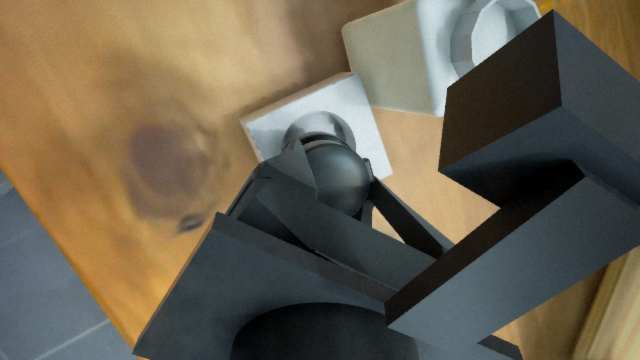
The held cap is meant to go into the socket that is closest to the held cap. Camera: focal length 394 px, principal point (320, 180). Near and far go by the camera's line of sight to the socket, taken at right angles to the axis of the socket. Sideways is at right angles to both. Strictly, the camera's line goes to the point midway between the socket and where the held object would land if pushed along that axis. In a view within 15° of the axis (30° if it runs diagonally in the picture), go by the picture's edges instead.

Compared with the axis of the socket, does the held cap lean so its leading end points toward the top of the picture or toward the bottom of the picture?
up
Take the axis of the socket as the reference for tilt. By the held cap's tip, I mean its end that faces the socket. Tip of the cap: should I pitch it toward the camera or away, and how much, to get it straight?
Toward, 3°
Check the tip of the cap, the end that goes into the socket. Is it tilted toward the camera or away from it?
Away from it
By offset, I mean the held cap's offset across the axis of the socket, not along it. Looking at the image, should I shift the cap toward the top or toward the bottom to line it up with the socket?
Shift it toward the top of the image.
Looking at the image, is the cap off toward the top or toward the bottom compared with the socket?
It's off toward the bottom of the image.
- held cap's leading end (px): (315, 169)
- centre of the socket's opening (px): (320, 150)
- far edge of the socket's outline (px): (350, 168)
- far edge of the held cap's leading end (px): (346, 187)
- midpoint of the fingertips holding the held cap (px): (329, 166)
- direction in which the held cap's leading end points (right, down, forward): [-0.22, -0.30, 0.93]
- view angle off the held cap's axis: 20°
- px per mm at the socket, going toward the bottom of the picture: 1.7
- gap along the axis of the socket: 0.008 m
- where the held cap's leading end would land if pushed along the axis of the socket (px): (311, 166)
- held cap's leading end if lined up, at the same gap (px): (324, 152)
